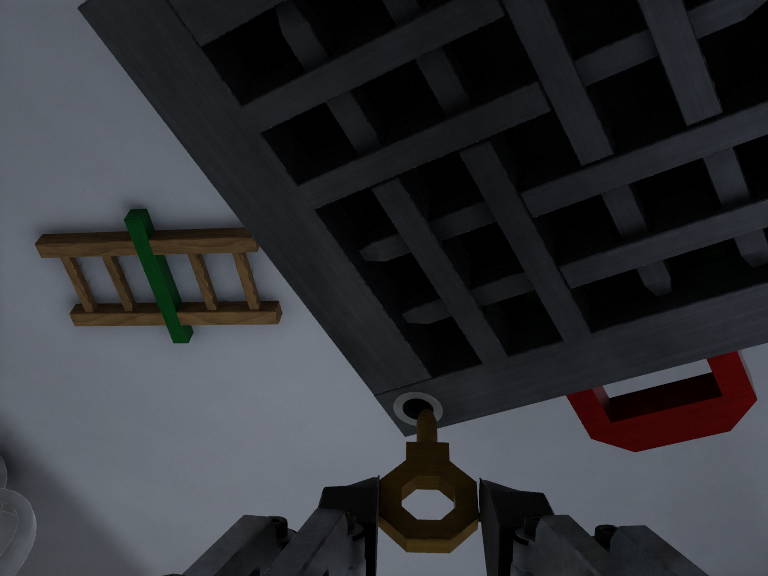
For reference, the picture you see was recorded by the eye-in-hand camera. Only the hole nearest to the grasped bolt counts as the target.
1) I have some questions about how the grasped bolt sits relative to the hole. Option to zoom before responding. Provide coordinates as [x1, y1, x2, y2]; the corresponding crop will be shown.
[370, 360, 510, 500]
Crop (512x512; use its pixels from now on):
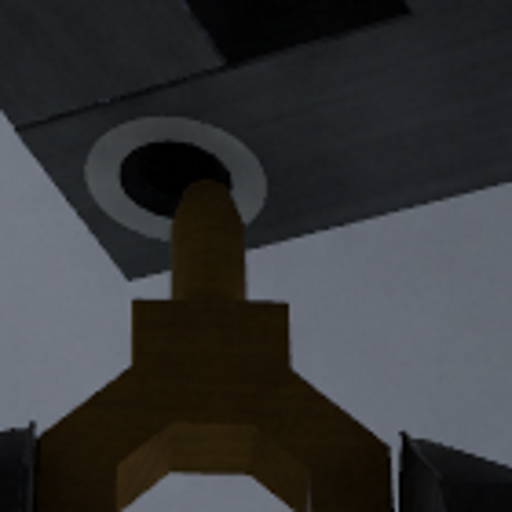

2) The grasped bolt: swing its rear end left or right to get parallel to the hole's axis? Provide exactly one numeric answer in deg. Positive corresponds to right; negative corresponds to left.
-6.8

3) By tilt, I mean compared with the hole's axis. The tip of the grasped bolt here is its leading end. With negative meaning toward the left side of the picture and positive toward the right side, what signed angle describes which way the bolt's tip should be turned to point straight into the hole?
+6.8°

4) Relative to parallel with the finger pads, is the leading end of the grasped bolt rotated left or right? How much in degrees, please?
0.1° left

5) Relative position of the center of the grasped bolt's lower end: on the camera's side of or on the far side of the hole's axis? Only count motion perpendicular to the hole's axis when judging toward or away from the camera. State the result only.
camera's side

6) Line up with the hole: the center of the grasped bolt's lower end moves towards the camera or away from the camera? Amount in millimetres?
2.9 mm away

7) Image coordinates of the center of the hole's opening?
(175, 180)

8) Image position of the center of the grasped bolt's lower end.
(207, 192)

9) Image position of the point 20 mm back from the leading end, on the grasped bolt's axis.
(210, 390)

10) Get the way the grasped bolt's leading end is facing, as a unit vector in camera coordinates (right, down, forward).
[0.03, -0.63, 0.77]

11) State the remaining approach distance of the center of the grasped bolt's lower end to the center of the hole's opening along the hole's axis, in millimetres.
3.4 mm

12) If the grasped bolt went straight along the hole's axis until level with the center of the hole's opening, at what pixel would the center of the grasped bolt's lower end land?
(211, 161)

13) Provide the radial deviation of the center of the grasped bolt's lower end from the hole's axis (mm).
4.0
